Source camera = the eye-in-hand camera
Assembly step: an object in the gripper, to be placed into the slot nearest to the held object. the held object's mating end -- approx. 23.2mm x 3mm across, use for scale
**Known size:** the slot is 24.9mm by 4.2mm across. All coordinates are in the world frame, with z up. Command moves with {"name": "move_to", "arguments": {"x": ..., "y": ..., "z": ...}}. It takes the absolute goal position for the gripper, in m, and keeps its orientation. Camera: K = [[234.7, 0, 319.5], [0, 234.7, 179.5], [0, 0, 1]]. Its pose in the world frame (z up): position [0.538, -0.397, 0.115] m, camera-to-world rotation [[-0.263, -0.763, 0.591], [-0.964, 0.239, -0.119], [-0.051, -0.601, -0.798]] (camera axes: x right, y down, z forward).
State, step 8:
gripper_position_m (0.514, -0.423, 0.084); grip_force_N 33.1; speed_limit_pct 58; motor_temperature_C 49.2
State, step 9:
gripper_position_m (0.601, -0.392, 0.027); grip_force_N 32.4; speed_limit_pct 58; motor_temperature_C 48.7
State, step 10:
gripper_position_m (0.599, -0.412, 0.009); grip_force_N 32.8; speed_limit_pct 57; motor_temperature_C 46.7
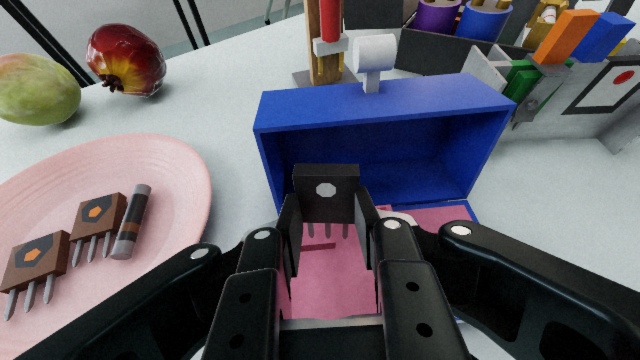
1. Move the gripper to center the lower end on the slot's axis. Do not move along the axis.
{"name": "move_to", "arguments": {"x": 0.600, "y": -0.404, "z": 0.009}}
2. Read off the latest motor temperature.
46.7 C
